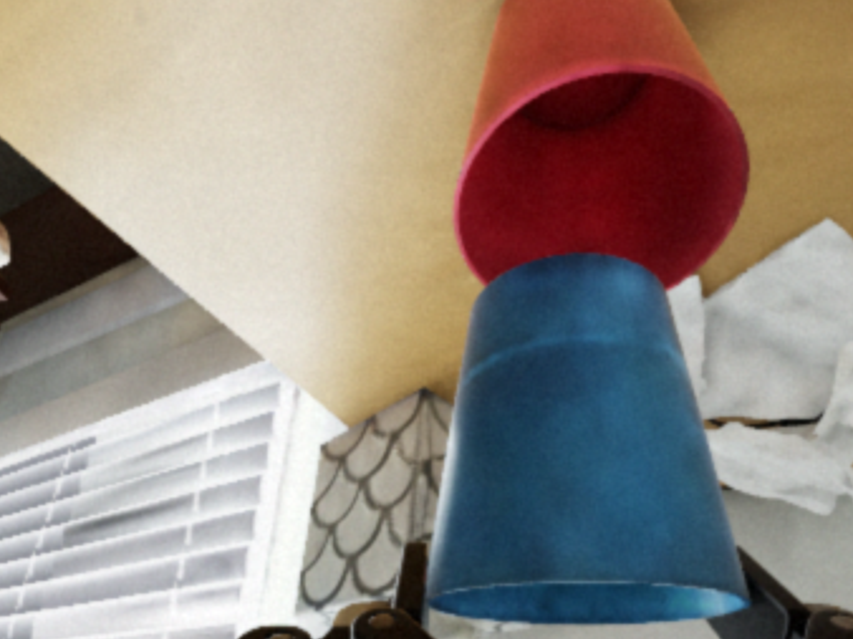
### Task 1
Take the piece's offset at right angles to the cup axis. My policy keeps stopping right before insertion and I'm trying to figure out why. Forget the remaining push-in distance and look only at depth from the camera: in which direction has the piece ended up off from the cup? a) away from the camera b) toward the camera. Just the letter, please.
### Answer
a
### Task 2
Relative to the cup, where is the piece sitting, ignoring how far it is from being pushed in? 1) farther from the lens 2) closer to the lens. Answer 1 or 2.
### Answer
1
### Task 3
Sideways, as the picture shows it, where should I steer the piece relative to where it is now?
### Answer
Further right
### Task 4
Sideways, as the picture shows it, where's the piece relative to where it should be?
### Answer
Too far left
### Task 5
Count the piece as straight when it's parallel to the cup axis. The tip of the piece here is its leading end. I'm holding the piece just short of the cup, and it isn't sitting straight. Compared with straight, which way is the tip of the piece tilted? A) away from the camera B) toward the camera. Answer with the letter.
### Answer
B
